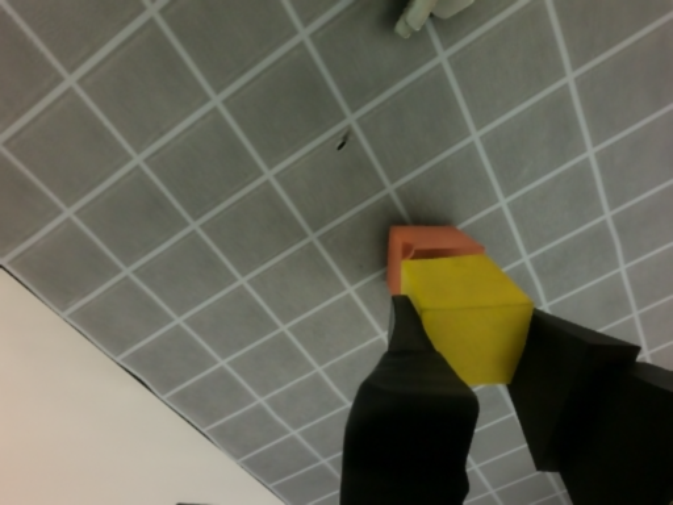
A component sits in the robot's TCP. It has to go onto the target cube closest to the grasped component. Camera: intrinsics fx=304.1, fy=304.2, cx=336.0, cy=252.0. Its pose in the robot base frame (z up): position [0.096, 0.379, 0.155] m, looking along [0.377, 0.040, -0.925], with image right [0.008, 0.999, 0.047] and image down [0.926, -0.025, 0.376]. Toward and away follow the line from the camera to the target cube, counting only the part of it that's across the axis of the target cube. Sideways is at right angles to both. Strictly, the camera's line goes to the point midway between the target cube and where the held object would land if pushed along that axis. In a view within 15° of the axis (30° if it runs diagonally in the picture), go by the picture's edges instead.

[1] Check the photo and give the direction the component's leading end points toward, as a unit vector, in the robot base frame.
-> [-0.03, 0.08, -1.00]

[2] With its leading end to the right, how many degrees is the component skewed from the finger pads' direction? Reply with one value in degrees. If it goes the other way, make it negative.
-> 0

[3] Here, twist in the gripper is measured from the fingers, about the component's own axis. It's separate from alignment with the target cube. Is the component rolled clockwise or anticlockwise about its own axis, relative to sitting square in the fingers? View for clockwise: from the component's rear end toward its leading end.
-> Anticlockwise

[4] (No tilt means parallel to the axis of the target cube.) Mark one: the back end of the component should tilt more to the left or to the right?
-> right

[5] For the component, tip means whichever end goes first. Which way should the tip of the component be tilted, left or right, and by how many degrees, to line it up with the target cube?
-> Left, 5 degrees

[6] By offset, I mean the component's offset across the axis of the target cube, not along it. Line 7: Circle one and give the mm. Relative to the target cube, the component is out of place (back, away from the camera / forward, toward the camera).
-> Forward, toward the camera, 2.3 mm

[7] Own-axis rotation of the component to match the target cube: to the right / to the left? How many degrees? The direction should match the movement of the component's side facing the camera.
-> Right, 4°

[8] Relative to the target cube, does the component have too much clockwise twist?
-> No.

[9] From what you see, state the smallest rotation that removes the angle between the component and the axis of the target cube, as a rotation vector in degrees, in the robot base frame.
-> [-5, -2, 0]

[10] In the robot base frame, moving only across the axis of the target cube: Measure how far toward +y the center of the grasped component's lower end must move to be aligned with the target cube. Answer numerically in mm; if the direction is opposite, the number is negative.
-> +3.7

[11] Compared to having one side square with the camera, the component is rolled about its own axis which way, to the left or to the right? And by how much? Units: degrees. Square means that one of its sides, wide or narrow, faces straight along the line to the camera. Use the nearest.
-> Right, 26°

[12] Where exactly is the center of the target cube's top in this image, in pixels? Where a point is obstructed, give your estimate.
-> [441, 284]

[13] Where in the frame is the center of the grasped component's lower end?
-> [440, 293]

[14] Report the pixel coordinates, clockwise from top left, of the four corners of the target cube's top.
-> [405, 249], [487, 247], [473, 315], [400, 318]

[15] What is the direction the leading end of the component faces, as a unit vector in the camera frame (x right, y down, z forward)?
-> [0.04, -0.40, 0.91]

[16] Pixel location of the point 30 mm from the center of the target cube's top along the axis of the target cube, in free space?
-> [472, 323]

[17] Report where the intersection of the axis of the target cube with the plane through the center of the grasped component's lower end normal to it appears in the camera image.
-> [448, 292]

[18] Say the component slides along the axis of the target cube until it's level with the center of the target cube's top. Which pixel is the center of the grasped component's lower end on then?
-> [433, 284]

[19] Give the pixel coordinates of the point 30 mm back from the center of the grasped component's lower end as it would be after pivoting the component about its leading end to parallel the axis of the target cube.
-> [472, 337]
